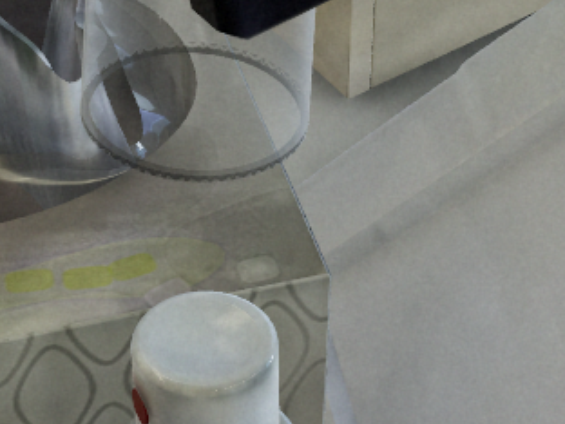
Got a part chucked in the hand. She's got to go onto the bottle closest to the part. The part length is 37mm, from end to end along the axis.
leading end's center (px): [195, 112]
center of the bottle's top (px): [204, 338]
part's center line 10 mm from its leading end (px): [199, 30]
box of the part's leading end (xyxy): [80, 48, 309, 182]
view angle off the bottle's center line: 44°
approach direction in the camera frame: [-0.04, 0.70, 0.72]
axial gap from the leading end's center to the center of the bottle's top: 29.6 mm
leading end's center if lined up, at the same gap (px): [197, 132]
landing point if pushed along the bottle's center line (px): [202, 318]

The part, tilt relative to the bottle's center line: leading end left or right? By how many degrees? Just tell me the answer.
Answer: left, 4°

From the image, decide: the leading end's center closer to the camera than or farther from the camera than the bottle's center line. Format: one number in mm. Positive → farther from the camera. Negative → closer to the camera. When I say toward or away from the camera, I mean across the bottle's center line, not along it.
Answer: 3.0

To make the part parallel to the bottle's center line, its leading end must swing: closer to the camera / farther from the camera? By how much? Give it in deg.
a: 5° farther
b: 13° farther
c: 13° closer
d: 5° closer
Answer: a

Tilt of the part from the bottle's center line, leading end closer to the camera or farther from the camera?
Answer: closer
